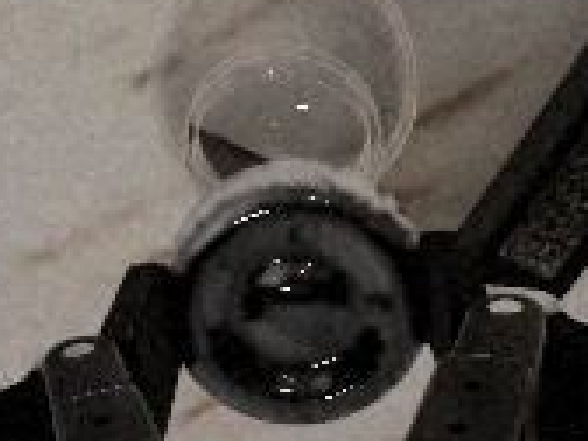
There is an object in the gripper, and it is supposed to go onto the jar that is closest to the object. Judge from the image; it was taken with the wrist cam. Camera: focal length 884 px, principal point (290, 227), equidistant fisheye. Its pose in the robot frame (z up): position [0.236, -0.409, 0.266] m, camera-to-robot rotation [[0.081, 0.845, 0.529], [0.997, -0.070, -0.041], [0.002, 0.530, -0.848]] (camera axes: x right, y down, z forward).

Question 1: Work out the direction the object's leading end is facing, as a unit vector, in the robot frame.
[0.23, 0.00, -0.97]

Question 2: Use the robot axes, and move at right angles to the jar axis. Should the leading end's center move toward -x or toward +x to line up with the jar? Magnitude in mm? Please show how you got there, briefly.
Move to the right ≈ -3.4 mm, along [0.08, 1.00, 0.00]
Move further from the camera ≈ -7.2 mm, along [1.00, -0.08, 0.00]
x: -3.4 × 0.08 + -7.2 × 1.0 = -7.5 mm
So: 7.5 mm -x

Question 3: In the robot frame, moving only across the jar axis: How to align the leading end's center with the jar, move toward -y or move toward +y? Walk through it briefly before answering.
Move to the right ≈ -3.4 mm, along [0.08, 1.00, 0.00]
Move further from the camera ≈ -7.2 mm, along [1.00, -0.08, 0.00]
y: -3.4 × 1.0 + -7.2 × -0.08 = -2.8 mm
So: -y

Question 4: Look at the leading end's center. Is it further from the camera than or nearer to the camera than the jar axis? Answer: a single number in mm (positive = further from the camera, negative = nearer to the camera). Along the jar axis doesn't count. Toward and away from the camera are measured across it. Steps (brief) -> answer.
Leading end at (298, 284), jar at (282, 159)
Gap along the axis ≈ 40.6 mm
Pushed straight on, it lands at (296, 186)
Its miss has a component of 26.6 px further from the camera
Scale that way ≈ 3.67 px/mm
Offset = 26.6 / 3.67 = 7.2 mm
So: +7.2

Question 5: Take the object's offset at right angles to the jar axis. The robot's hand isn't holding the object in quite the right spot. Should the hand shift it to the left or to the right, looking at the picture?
It should shift it to the left.

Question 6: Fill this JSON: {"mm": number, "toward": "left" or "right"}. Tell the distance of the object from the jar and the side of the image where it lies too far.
{"mm": 3.4, "toward": "right"}

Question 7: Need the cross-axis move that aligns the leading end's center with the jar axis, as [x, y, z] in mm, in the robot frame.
[-7.5, -2.8, 0.0]

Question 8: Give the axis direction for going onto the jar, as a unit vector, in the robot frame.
[0.00, 0.00, -1.00]

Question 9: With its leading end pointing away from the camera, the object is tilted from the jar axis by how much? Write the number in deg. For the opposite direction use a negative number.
+13

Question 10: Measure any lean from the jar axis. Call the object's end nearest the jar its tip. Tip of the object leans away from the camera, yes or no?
Yes
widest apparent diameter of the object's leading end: 259 px
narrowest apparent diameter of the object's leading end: 238 px
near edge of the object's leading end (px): (298, 158)
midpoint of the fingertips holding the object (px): (297, 286)
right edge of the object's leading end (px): (427, 284)
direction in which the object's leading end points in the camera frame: [0.01, -0.32, 0.95]
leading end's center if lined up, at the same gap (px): (281, 254)
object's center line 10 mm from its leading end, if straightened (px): (298, 314)
